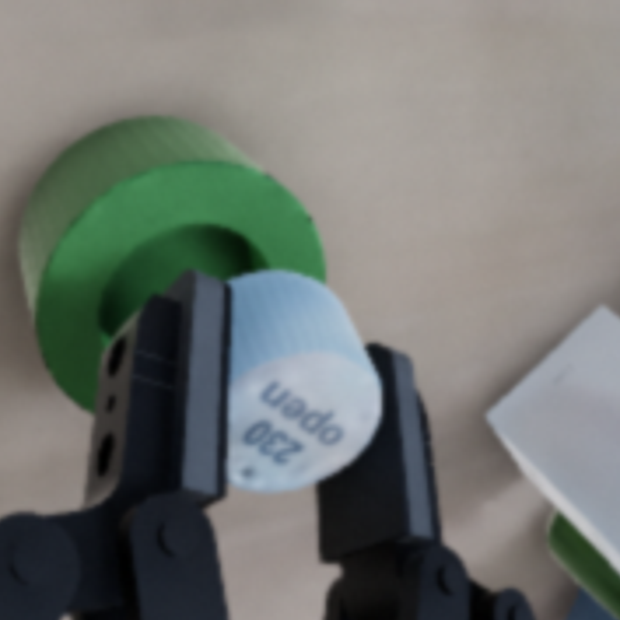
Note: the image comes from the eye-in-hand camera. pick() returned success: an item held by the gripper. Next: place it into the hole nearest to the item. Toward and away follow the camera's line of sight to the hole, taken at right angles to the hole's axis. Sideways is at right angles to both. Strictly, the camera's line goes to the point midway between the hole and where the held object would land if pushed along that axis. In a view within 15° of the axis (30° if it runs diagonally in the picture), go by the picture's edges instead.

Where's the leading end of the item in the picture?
[260, 346]
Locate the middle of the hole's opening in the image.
[189, 309]
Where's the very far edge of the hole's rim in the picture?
[230, 367]
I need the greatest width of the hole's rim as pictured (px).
183
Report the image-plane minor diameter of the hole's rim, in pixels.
152
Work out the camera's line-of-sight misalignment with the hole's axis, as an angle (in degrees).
34
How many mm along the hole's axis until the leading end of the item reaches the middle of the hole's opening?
21.5 mm
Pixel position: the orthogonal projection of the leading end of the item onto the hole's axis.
[223, 364]
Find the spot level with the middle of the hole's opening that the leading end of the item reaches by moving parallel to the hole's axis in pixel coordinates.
[221, 293]
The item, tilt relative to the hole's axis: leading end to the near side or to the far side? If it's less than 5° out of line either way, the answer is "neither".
neither
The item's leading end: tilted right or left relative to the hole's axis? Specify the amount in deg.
10° right
